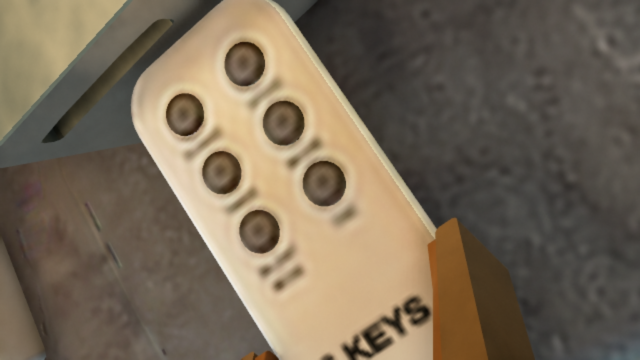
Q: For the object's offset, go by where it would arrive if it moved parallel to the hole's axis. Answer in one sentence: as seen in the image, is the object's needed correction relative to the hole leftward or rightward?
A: Its needed correction is leftward.

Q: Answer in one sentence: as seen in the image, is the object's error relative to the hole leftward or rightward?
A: Its error is rightward.

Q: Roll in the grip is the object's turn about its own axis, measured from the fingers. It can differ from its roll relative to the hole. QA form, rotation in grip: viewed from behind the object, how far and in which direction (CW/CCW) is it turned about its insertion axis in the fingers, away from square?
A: 6° CW

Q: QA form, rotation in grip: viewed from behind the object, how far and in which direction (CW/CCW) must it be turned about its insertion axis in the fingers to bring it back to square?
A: 6° CCW

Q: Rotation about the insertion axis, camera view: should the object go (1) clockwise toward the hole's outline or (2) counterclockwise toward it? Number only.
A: 2

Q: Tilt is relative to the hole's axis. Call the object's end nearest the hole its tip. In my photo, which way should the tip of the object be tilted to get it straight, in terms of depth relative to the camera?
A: Toward the camera

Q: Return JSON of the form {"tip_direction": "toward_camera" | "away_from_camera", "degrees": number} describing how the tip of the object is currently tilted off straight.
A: {"tip_direction": "away_from_camera", "degrees": 2}

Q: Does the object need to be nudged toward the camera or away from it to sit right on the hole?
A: Away from it
